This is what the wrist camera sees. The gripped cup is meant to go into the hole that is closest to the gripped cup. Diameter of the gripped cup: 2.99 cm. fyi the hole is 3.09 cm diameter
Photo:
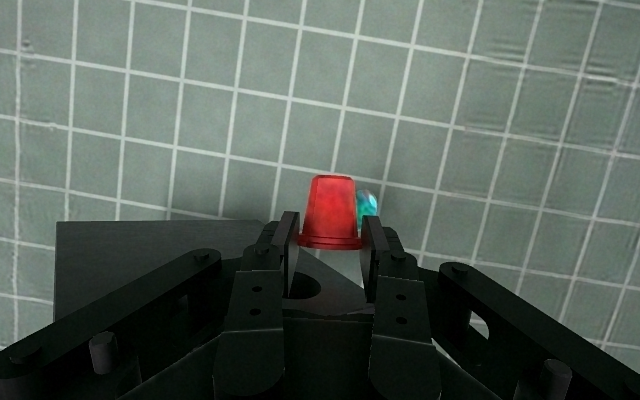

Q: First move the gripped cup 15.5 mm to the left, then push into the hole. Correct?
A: No. Tilt the gripped cup's rear end 6 deg to the right and 11 deg toward the viewer, pivoting on its leading end. Then make that move, and push it straight in.
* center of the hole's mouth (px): [288, 283]
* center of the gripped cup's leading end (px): [329, 245]
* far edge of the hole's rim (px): [292, 270]
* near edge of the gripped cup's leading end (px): [329, 249]
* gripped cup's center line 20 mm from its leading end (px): [331, 201]
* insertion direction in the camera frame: [-0.17, 0.97, 0.18]
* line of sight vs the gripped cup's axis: 84 deg
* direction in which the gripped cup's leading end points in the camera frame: [-0.06, 1.00, -0.02]
